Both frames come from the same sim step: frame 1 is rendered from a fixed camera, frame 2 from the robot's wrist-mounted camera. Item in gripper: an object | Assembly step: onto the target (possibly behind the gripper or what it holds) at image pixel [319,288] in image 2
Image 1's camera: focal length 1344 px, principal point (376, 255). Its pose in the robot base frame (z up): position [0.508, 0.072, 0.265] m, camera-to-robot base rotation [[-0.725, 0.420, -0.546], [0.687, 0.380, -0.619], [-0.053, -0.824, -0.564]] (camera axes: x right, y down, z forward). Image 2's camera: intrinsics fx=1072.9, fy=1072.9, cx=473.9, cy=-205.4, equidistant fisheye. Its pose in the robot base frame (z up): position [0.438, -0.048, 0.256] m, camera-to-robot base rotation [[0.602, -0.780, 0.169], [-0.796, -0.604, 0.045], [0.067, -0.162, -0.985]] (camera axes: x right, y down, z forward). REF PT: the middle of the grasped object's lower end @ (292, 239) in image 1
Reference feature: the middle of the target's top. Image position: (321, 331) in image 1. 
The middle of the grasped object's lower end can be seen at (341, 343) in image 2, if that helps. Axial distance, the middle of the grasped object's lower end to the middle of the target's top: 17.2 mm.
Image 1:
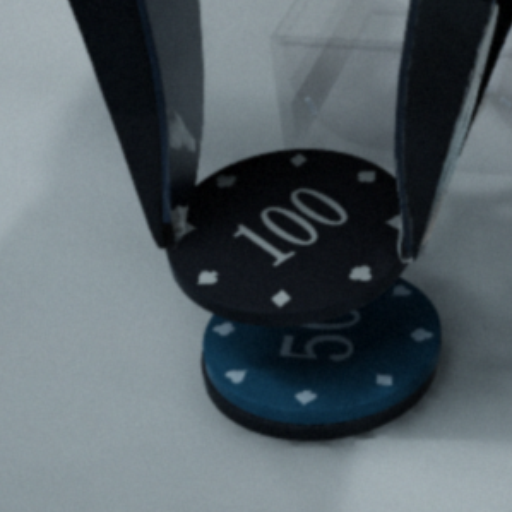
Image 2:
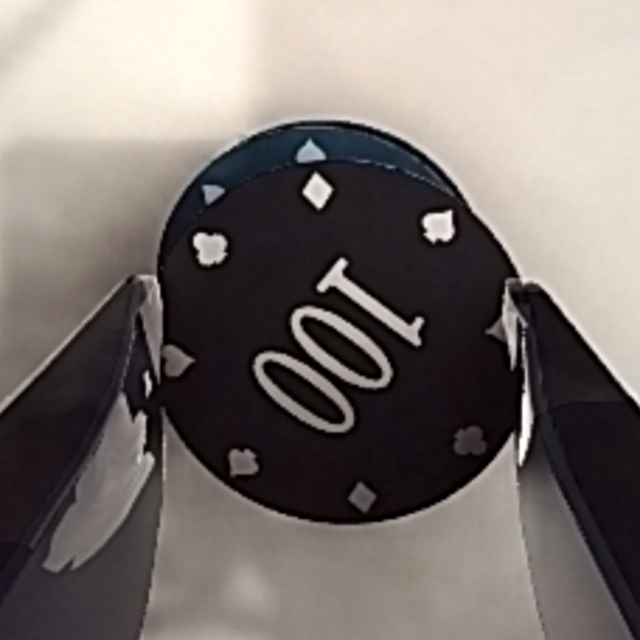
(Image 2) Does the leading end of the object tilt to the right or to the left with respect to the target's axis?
right

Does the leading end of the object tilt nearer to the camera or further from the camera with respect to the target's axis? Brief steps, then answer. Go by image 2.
If it were straight, the object would be seen about 20° from end-on
It's seen about 13° from end-on
Its tail end leans 20 - 13 = 7° nearer to the camera, so its leading end points further from the camera
Answer: further
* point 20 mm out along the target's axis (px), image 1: (311, 227)
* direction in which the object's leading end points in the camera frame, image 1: [0.07, 0.74, 0.67]
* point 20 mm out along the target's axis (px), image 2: (304, 345)
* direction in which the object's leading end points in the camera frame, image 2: [-0.06, 0.29, 0.95]
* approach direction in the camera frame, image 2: [-0.07, 0.16, 0.98]
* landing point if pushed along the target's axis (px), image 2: (348, 294)
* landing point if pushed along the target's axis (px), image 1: (301, 327)

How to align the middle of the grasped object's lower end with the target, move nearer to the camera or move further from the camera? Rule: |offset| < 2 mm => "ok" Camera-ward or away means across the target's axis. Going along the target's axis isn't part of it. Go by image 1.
ok

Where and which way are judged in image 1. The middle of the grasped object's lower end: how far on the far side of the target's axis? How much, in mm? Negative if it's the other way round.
1.5
